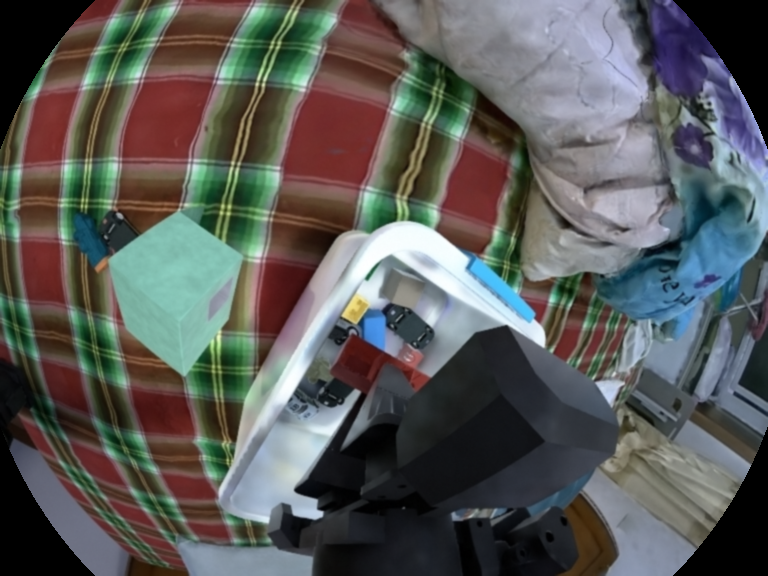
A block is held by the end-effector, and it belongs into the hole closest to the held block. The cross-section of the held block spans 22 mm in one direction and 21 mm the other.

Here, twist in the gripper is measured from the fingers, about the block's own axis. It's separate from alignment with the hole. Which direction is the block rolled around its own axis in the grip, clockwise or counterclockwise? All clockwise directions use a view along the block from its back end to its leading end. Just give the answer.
counterclockwise
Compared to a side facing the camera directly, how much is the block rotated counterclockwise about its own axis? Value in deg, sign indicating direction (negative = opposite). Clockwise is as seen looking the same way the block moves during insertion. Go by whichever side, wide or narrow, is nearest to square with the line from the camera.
-27
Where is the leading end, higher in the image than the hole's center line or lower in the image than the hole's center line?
higher
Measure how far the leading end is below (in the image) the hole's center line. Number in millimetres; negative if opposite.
-10
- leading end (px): [339, 353]
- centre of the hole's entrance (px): [220, 299]
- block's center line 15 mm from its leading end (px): [360, 366]
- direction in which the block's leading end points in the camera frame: [-0.84, -0.53, -0.10]
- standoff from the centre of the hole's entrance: 77 mm
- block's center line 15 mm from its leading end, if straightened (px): [360, 365]
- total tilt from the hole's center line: 5°
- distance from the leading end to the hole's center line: 10 mm
